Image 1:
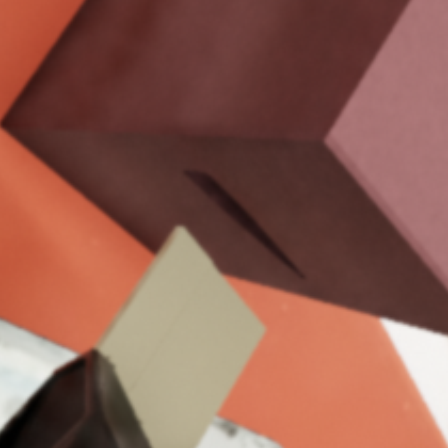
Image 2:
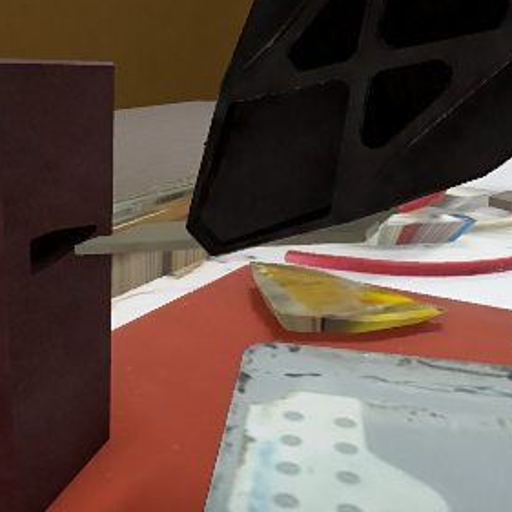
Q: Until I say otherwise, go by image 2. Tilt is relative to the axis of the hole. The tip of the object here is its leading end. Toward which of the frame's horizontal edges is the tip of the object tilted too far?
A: Toward the bottom edge
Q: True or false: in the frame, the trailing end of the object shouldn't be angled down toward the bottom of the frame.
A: False
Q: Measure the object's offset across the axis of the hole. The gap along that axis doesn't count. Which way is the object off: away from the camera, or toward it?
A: toward
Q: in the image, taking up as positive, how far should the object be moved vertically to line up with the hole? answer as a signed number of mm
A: -1 mm
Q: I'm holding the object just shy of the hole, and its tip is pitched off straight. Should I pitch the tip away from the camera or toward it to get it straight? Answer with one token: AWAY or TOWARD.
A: TOWARD
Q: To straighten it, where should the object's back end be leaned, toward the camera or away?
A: It should be leaned away from the camera.
